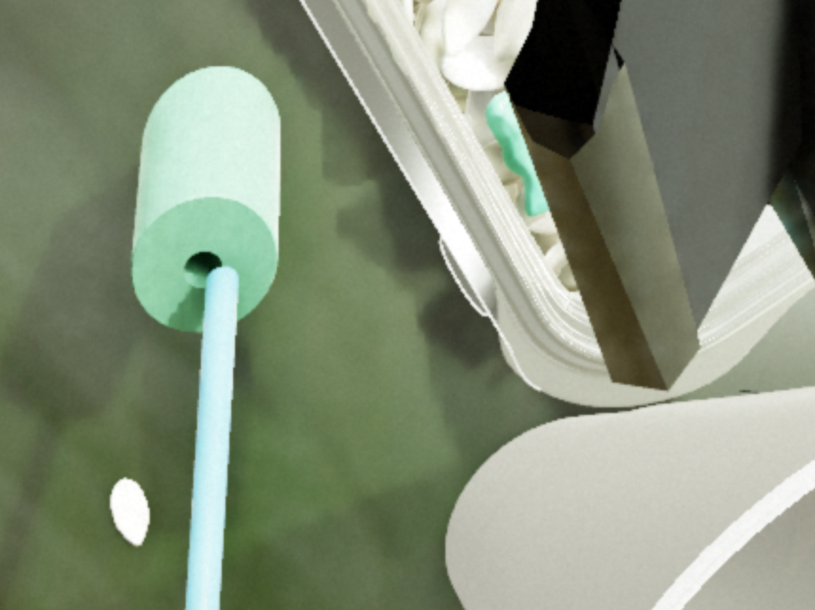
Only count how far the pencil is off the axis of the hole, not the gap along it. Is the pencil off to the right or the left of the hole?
It's off to the right.
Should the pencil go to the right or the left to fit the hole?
It should go to the left.
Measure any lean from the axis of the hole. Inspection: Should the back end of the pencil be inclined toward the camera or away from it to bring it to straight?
The back end should be inclined 12° toward the camera.
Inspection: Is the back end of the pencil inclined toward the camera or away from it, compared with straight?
The back end is inclined 12° away from the camera.
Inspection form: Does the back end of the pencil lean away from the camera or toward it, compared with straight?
The back end leans 12° away from the camera.
